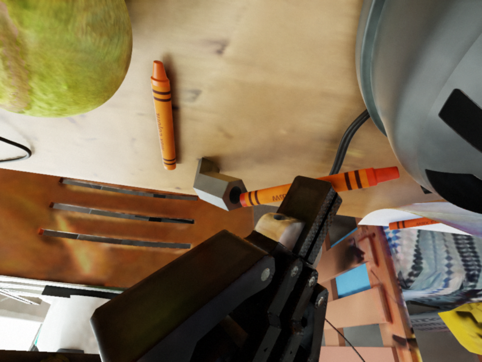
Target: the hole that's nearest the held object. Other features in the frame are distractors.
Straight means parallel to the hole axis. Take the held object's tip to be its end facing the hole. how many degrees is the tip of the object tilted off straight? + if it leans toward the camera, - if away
+6°
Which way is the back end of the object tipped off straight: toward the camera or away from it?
The back end is tipped away from the camera.
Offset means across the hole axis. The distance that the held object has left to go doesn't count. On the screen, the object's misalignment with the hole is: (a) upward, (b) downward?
(b) downward
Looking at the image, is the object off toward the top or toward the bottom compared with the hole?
It's off toward the bottom of the image.
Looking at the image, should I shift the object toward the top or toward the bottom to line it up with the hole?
Shift it toward the top of the image.
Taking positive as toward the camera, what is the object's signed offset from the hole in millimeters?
-4.0 mm
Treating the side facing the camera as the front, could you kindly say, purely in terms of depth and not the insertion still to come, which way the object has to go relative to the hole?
Toward the front
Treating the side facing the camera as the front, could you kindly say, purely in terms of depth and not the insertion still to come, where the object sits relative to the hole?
Behind it
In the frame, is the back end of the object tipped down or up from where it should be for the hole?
up
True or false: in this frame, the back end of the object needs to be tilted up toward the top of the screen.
False
